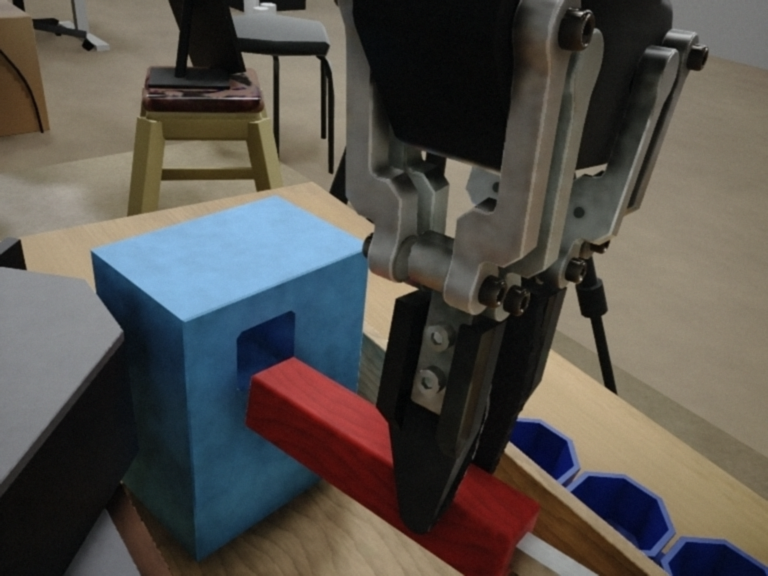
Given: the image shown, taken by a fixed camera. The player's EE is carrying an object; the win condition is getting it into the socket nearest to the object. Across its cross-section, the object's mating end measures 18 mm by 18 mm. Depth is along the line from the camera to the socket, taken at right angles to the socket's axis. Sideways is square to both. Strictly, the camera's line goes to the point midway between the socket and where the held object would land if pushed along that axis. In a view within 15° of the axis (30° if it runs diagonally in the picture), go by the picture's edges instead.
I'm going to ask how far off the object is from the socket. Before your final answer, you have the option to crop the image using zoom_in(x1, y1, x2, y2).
zoom_in(150, 230, 410, 490)
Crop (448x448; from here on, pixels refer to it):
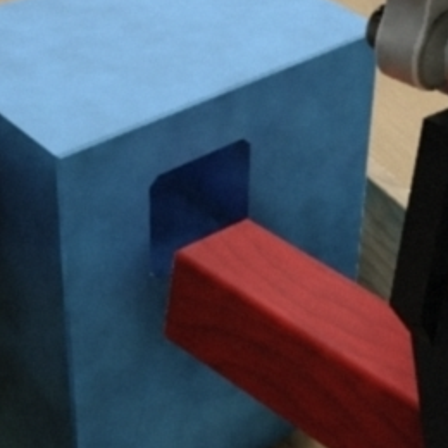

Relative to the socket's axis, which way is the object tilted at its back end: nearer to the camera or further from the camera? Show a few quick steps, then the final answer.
If it were straight, the object would be seen about 53° from end-on
It's seen about 58° from end-on
Its back end leans 58 - 53 = 5° further from the camera, so its leading end points nearer to the camera
Answer: Further

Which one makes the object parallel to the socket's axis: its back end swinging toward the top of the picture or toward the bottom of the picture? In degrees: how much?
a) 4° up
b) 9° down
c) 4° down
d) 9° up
c

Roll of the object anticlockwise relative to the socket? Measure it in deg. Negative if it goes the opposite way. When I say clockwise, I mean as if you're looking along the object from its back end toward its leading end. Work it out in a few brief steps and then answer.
Across its leading end, its midline runs from (195, 318) to (209, 229)
Matched to the socket, that would run from (201, 315) to (203, 232)
So it's rolled about 8° clockwise
Answer: -8

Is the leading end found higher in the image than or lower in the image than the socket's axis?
Lower

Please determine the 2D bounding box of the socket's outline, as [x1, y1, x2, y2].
[149, 135, 250, 283]

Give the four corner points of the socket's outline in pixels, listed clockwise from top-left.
(149, 179), (250, 135), (247, 234), (150, 283)

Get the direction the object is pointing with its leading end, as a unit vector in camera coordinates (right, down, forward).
[-0.79, -0.39, 0.47]

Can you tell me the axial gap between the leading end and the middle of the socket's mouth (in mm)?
6.6 mm

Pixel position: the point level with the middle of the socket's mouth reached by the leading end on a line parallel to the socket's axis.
(177, 255)
